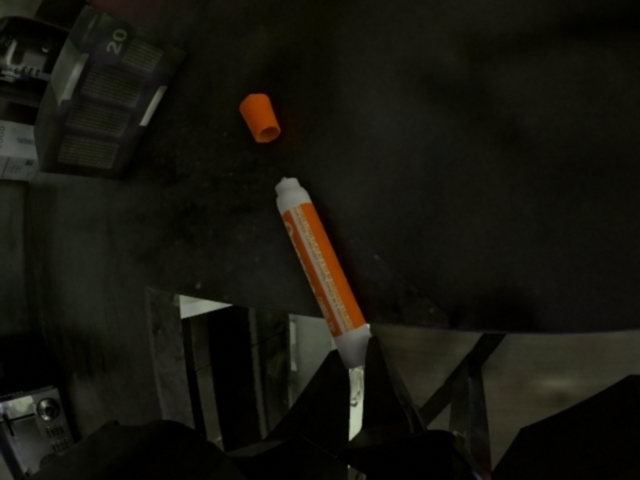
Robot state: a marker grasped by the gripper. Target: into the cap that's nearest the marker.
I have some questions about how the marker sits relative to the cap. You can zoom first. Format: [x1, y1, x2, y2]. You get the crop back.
[180, 80, 380, 280]
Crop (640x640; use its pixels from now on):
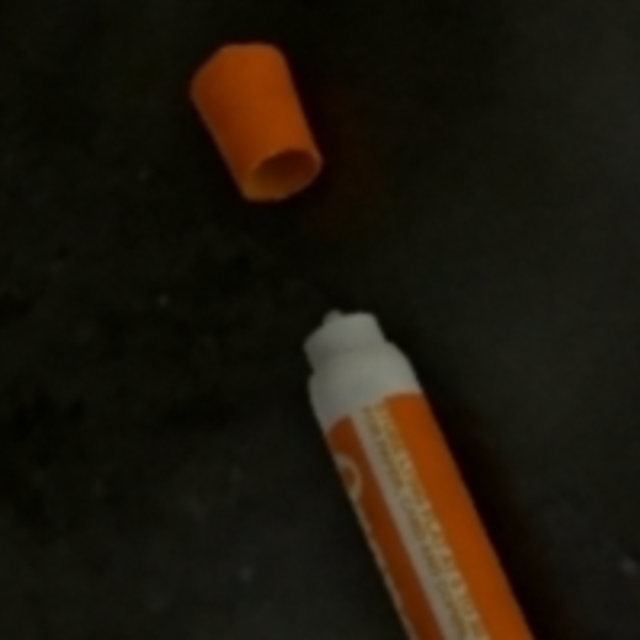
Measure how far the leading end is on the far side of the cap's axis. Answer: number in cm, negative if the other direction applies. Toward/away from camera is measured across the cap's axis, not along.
0.19
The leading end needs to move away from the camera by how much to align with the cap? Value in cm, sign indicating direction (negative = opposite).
-0.19
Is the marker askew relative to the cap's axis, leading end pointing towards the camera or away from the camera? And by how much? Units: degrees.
0 deg
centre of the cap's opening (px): [280, 175]
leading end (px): [331, 312]
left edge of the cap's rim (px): [244, 191]
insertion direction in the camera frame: [-0.40, -0.90, 0.18]
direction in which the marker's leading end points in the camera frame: [-0.40, -0.90, 0.19]
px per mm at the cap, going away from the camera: 3.0
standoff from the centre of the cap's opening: 2.70 cm
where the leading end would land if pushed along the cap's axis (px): [274, 184]
